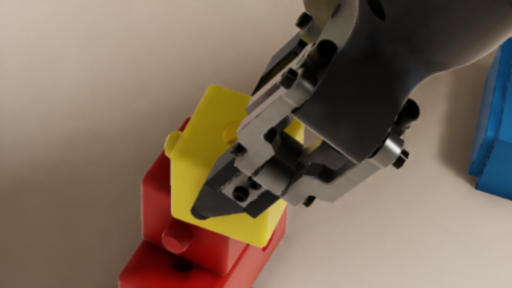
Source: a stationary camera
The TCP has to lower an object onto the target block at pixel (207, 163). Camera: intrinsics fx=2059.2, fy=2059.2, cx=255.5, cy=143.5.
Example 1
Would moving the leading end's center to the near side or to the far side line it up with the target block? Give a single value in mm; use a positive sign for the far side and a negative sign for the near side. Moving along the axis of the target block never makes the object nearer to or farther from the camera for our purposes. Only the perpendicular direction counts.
15.7
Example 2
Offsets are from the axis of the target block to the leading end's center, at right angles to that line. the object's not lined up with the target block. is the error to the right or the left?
to the right
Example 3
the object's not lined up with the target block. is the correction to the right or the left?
to the left
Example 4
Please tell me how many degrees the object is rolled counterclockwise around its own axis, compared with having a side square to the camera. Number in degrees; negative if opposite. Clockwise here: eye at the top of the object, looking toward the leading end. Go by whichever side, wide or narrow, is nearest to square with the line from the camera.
-21
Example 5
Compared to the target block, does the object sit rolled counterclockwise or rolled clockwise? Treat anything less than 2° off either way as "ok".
Counterclockwise
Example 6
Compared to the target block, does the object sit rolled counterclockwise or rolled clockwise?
Counterclockwise
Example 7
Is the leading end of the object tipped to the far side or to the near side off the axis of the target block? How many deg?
1° to the far side
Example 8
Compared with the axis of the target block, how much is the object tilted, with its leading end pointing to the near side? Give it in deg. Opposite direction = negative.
-1
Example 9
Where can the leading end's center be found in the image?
[236, 197]
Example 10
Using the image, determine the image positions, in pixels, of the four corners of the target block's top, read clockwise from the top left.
[188, 113], [273, 148], [227, 216], [141, 179]
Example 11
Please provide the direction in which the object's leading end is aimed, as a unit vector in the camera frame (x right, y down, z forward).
[-0.03, 0.62, 0.78]
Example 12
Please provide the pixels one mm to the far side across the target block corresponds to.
2.2
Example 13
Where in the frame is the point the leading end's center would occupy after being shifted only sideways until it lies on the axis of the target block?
[207, 160]
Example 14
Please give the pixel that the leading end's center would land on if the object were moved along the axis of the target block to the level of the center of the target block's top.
[236, 200]
